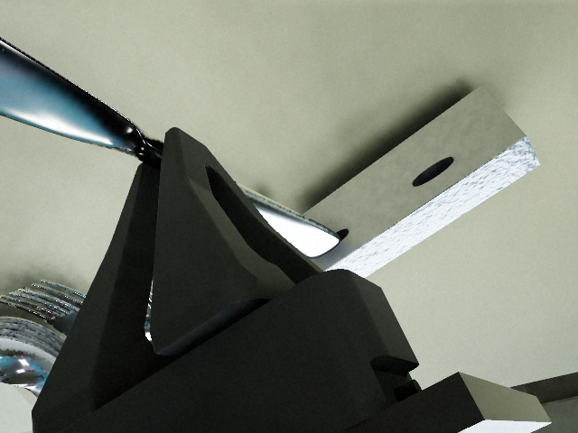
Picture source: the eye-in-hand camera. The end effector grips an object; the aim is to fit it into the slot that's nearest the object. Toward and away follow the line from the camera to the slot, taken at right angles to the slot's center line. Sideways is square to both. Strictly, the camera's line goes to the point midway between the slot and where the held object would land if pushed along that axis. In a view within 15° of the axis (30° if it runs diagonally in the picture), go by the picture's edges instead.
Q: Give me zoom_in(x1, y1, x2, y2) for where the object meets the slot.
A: zoom_in(240, 160, 380, 300)
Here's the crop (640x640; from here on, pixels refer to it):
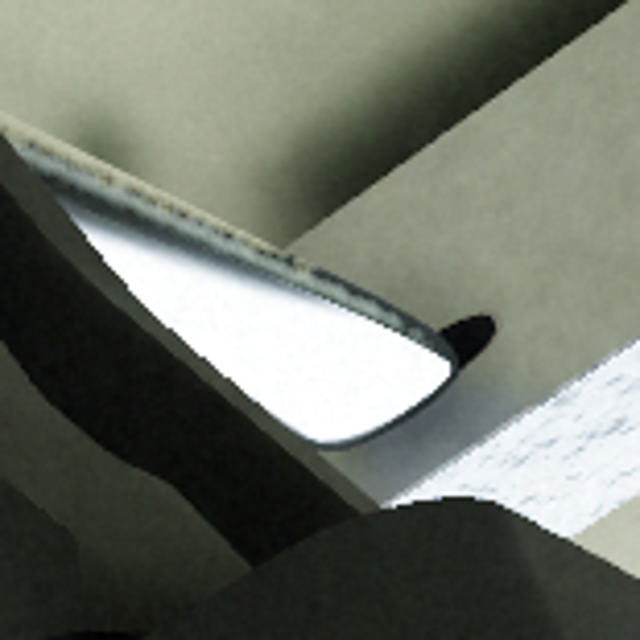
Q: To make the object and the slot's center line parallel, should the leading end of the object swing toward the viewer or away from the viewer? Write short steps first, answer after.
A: If it were straight, the object would be seen about 37° from end-on
It's seen about 31° from end-on
Its tail end leans 37 - 31 = 6° toward the viewer, so its leading end points away from the viewer
Answer: toward
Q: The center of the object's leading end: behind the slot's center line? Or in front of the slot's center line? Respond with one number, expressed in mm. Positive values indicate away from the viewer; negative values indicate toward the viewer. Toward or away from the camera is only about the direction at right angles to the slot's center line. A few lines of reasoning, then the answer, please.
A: Leading end at [406, 413], slot at [413, 374]
Gap along the axis ≈ 0.1 mm
Pushed straight in, it lands at [406, 413]
Its miss has a component of 15.5 px toward the viewer
Scale that way ≈ 8.16 px/mm
Offset = 15.5 / 8.16 = 1.9 mm
Answer: -1.9
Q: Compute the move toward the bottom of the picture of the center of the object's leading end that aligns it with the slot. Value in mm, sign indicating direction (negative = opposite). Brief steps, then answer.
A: Leading end at [406, 413], slot at [413, 374]
Gap along the axis ≈ 0.1 mm
Pushed straight in, it lands at [406, 413]
Its miss has a component of 36.3 px toward the bottom of the picture
Scale that way ≈ 10.12 px/mm
Offset = 36.3 / 10.12 = 3.6 mm
Answer: -3.6
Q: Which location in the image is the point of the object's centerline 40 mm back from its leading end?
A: [190, 292]
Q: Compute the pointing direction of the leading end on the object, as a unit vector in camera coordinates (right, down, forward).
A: [0.52, 0.31, 0.80]
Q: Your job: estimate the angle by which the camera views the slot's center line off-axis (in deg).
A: 37°
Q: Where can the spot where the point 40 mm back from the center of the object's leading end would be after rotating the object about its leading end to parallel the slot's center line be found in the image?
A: [169, 263]
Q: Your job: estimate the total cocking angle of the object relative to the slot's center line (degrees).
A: 6°
